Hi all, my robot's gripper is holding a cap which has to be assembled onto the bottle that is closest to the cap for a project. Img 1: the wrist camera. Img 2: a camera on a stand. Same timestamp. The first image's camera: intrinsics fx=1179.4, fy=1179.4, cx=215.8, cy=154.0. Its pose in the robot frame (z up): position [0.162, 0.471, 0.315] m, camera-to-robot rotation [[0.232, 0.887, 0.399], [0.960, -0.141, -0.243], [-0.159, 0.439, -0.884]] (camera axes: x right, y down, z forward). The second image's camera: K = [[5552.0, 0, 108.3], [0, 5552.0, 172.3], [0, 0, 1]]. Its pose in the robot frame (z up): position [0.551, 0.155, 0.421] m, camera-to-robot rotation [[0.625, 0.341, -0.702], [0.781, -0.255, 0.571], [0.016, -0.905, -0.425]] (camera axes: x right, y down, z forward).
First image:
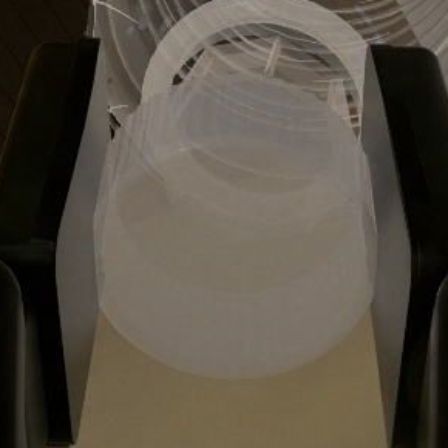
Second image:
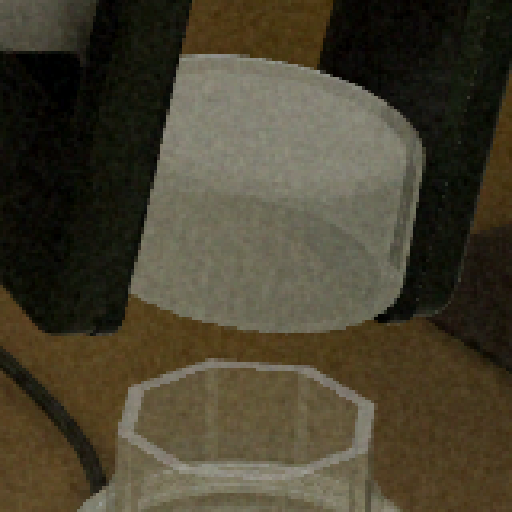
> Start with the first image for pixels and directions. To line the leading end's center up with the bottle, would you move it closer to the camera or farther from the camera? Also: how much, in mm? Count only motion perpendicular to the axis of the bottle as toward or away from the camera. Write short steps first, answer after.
The first image: leading end at (235, 195), bottle at (250, 157)
The second image: leading end at (240, 257), bottle at (246, 419)
Let g be the gap along the axis, d the offset away from the first image's camera, and s the offset to the right in the first image
s ≈ -0.4 mm
In the first image it looks 4.3 mm out along the axis: 0.46 g + 0.89 d = 4.3
In the second image it looks 14.3 mm out along the axis: 0.89 g - 0.45 d + 0.1 s = 14.3
Solving: g = 14.7 mm, d = -2.8 mm
So: farther, 2.8 mm
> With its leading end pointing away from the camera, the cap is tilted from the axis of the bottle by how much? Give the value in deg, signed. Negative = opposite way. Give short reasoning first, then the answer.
Leading end at (235, 195)
10 mm back along its center line: (233, 248)
If it were straight, that would be at (220, 243)
The difference has a component of 2.1 px farther from the camera
At about 8.64 px/mm, that's 2.1 / 8.64 = 0.2 mm
Its rear end leans asin(0.2 / 10) = 1° that way, so its leading end points closer to the camera
So: -1
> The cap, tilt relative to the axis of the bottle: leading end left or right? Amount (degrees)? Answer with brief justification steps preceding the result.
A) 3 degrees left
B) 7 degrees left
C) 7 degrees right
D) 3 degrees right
Leading end at (235, 195)
10 mm back along its center line: (233, 248)
If it were straight, that would be at (220, 243)
The difference has a component of 13.7 px right
At about 10.15 px/mm, that's 13.7 / 10.15 = 1.3 mm
Its rear end leans asin(1.3 / 10) = 7° that way, so its leading end points left
So: B
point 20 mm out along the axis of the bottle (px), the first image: (224, 243)
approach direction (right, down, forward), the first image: [0.16, -0.44, 0.88]
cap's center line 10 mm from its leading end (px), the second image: (258, 155)
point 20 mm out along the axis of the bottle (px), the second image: (252, 216)
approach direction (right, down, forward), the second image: [-0.02, 0.90, 0.43]
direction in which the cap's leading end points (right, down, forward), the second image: [-0.15, 0.89, 0.42]
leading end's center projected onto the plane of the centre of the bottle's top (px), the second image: (236, 405)
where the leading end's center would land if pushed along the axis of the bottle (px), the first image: (253, 136)
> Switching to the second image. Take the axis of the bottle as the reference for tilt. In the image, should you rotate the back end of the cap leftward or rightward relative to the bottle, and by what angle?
Leftward, 8°
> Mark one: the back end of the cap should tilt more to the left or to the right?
left
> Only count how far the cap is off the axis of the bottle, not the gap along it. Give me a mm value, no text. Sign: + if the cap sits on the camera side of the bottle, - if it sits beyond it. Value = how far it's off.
-2.6
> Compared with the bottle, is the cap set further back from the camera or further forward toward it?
Further back
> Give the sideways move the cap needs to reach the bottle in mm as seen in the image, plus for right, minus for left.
+1.0 mm
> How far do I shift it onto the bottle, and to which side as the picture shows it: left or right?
1.0 mm to the right
